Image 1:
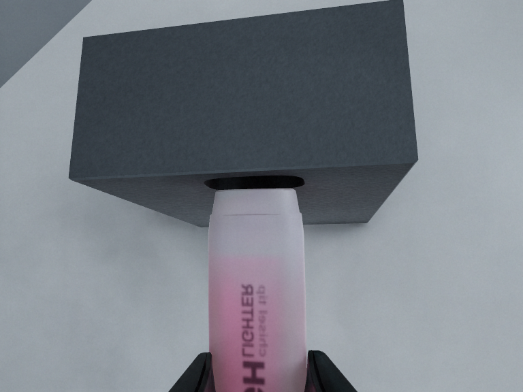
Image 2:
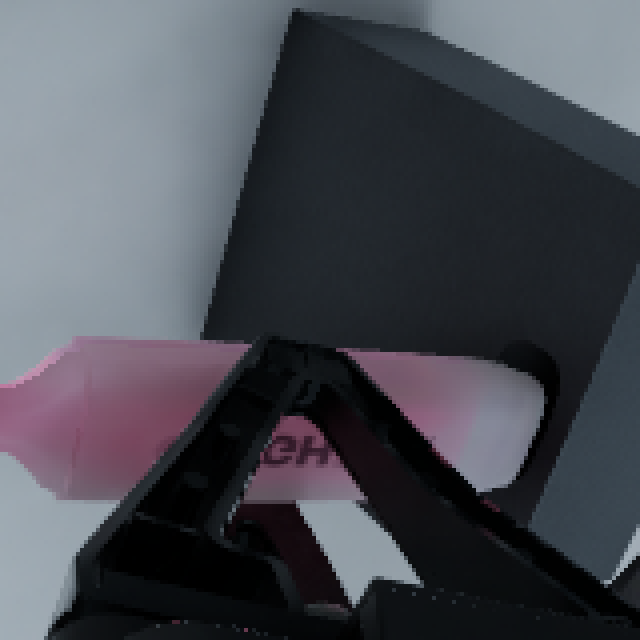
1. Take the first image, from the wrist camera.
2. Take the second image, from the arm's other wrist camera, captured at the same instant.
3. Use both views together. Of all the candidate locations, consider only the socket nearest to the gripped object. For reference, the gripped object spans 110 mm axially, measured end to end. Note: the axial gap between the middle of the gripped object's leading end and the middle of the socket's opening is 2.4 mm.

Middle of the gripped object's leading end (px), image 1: (255, 189)
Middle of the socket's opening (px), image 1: (254, 183)
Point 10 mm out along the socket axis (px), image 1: (254, 221)
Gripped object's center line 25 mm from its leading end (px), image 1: (257, 287)
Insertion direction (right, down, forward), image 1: [0.00, -0.98, 0.20]
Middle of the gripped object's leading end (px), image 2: (516, 429)
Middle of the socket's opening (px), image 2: (512, 413)
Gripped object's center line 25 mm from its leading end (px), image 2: (397, 428)
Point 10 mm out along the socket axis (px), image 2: (474, 419)
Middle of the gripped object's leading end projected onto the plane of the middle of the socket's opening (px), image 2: (524, 428)
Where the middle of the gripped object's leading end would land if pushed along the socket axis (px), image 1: (255, 180)
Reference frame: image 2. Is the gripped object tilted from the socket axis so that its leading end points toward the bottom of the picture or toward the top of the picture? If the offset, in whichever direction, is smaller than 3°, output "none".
Down
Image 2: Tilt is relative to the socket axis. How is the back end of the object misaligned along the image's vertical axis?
Tilted up
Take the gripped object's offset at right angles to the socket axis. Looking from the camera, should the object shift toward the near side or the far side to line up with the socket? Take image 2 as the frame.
Far side
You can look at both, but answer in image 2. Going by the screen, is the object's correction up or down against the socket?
The correction is up on the screen.
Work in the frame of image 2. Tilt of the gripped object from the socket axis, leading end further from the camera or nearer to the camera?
Nearer
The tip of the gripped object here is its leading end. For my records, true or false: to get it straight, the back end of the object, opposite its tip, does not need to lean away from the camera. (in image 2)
True
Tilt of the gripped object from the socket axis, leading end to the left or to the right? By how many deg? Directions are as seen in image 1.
1° left
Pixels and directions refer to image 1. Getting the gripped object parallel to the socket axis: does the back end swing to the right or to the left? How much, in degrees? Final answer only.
1° left
